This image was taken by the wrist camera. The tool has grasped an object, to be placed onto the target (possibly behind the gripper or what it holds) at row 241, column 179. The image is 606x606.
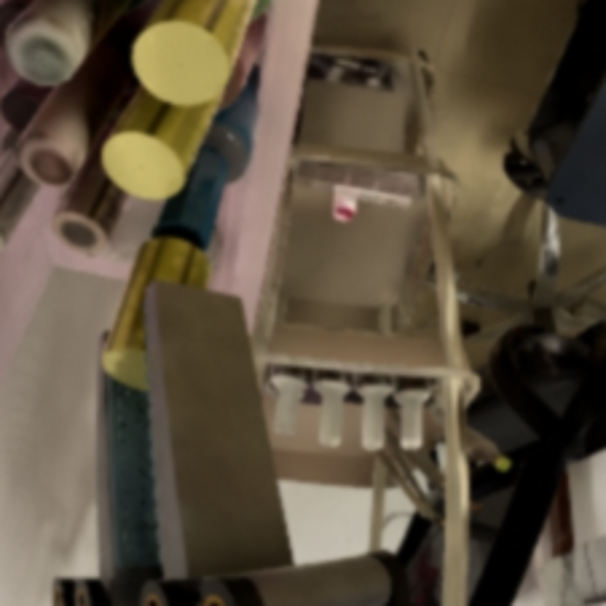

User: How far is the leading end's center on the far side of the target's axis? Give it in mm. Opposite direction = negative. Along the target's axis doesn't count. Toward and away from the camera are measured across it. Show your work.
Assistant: Leading end at (173, 263), target at (179, 241)
Gap along the axis ≈ 3.7 mm
Pushed straight on, it lands at (176, 252)
Its miss has a component of 11.8 px to the far side
Scale that way ≈ 2.24 px/mm
Offset = 11.8 / 2.24 = 5.3 mm
Answer: 5.3
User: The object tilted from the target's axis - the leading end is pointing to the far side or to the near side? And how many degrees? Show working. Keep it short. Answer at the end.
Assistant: If it were straight, the object would be seen about 54° from end-on
It's seen about 51° from end-on
Its tail end leans 54 - 51 = 3° to the near side, so its leading end points to the far side
Answer: Far side, 3°
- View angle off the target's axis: 51°
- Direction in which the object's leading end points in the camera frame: [0.13, -0.66, 0.73]
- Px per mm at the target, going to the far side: 2.3
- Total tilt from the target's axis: 3°
